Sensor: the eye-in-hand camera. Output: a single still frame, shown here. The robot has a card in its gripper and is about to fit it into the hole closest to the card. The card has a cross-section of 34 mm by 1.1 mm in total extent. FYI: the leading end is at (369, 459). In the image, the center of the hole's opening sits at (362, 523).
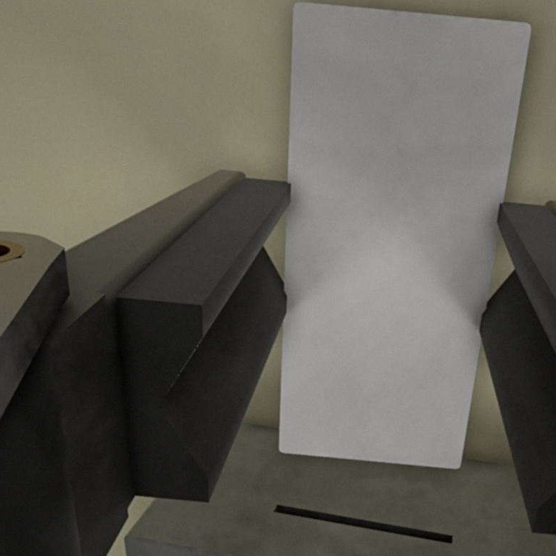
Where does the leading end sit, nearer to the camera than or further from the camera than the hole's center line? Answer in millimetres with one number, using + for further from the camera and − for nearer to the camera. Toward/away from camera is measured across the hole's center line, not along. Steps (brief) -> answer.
Leading end at (369, 459), hole at (362, 523)
Gap along the axis ≈ 14.0 mm
Pushed straight in, it lands at (364, 518)
Its miss has a component of 5.8 px further from the camera
Scale that way ≈ 3.34 px/mm
Offset = 5.8 / 3.34 = 1.7 mm
Answer: 1.7
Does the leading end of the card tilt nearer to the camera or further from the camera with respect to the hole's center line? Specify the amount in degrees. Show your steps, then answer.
Leading end at (369, 459)
50 mm back along its center line: (395, 187)
If it were straight, that would be at (390, 189)
The difference has a component of 3.4 px further from the camera
At about 1.33 px/mm, that's 3.4 / 1.33 = 2.6 mm
Its back end leans asin(2.6 / 50) = 3° that way, so its leading end points nearer to the camera
Answer: 3° nearer
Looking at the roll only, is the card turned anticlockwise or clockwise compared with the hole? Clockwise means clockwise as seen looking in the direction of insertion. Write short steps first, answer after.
Across its leading end, its midline runs from (279, 450) to (459, 467)
Matched to the hole, that would run from (282, 444) to (459, 474)
So it's rolled about 8° anticlockwise
Answer: anticlockwise
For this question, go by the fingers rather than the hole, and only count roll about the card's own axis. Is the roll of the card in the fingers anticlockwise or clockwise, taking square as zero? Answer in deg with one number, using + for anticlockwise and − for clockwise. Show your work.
Across its leading end, its midline runs from (279, 450) to (459, 467)
Square in the fingers, that would run from (279, 451) to (459, 467)
So it's rolled about 0°
Answer: 0
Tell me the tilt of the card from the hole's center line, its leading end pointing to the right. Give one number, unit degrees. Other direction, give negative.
-1
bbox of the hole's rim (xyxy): [273, 504, 453, 543]
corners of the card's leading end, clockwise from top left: (279, 449), (459, 466), (459, 469), (278, 452)
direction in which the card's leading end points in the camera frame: [-0.08, 0.91, 0.40]
